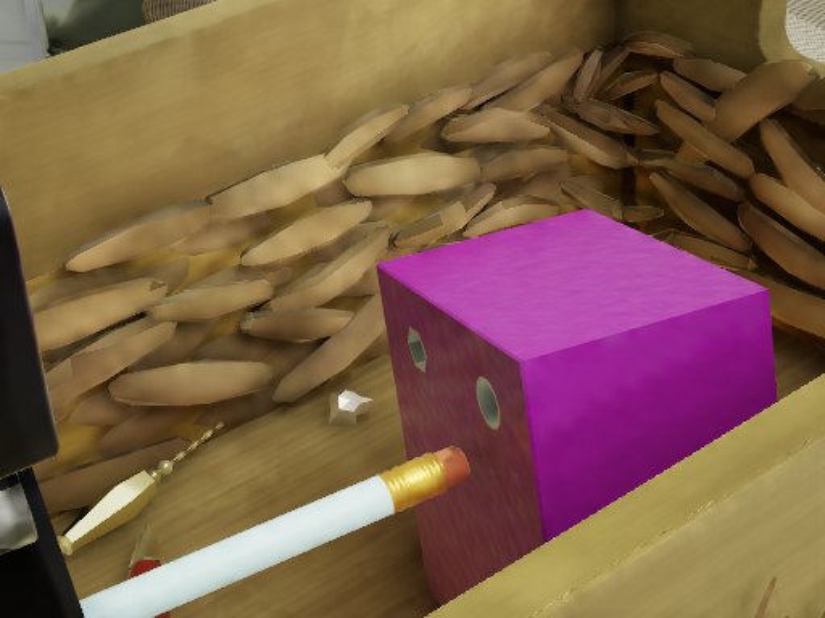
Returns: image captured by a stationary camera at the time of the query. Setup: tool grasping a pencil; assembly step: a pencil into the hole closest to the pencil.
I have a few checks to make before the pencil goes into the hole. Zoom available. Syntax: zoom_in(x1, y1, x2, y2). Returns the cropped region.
zoom_in(310, 290, 550, 530)
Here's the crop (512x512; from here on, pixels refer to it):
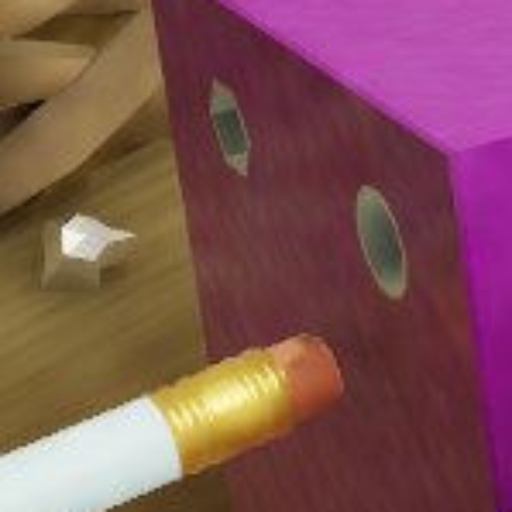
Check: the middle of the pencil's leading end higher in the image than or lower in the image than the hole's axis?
Lower
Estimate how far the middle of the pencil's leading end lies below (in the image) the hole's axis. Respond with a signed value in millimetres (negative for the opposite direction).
9
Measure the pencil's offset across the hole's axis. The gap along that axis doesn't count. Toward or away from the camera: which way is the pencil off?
Away from the camera
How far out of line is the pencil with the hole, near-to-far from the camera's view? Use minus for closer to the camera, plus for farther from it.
+5 mm
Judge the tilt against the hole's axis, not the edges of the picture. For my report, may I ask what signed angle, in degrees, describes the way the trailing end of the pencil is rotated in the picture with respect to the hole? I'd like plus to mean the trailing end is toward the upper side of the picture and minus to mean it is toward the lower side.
-6°
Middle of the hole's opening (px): (381, 242)
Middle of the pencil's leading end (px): (326, 366)
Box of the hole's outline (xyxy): [359, 192, 403, 291]
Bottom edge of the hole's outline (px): (396, 291)
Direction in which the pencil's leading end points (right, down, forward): [0.88, -0.34, 0.33]
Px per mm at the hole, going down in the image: 11.9
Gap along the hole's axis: 6 mm
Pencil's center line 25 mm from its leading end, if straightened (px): (52, 451)
